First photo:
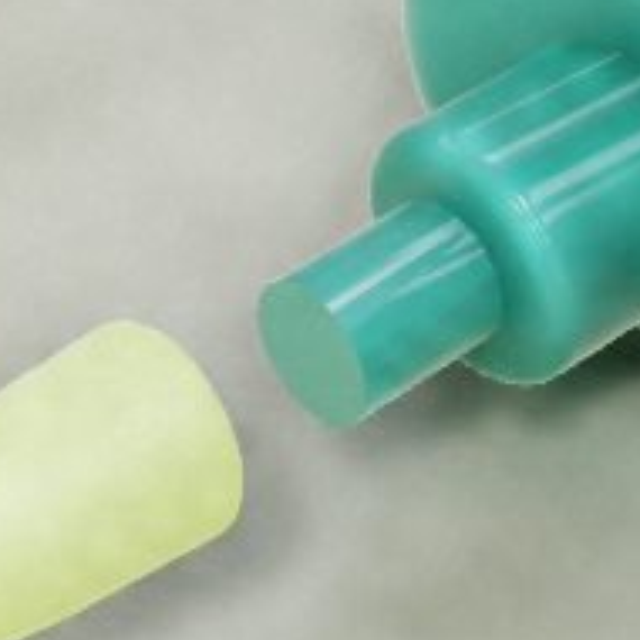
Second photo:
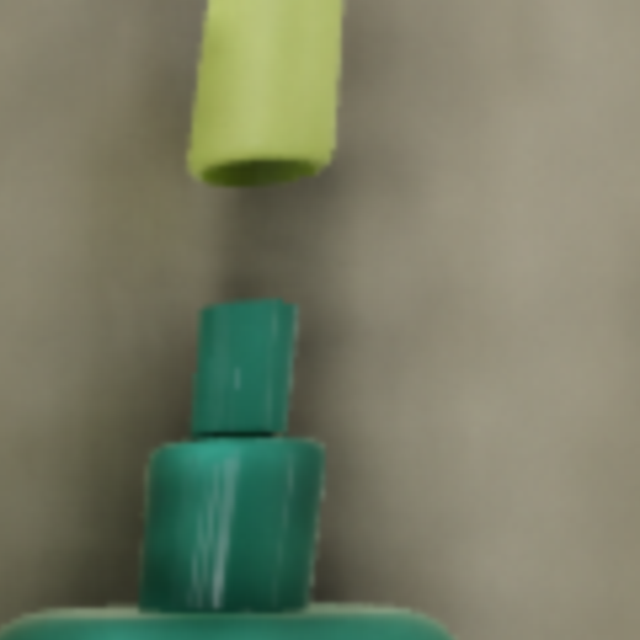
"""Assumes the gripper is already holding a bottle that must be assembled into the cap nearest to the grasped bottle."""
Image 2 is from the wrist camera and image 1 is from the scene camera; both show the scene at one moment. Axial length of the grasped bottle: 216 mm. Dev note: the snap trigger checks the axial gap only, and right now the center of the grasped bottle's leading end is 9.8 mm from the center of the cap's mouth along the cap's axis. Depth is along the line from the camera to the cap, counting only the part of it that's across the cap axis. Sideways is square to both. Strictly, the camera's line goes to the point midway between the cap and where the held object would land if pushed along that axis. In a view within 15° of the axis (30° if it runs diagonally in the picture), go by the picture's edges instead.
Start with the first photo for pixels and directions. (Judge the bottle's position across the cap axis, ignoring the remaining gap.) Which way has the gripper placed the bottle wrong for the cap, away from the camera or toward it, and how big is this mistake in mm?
Away from the camera, 1.6 mm.
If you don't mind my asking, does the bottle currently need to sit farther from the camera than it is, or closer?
closer
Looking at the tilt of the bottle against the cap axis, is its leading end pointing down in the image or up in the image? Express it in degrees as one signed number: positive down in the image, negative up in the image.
1
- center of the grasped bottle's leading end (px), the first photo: [310, 354]
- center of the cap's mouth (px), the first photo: [174, 420]
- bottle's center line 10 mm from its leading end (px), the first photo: [445, 271]
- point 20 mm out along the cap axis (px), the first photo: [457, 256]
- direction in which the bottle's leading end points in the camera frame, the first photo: [-0.75, 0.37, -0.54]
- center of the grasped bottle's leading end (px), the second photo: [248, 308]
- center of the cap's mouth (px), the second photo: [258, 172]
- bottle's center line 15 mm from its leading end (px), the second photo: [232, 493]
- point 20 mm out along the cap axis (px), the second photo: [234, 435]
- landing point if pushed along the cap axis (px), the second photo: [260, 177]
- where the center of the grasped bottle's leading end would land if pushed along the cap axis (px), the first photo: [167, 437]
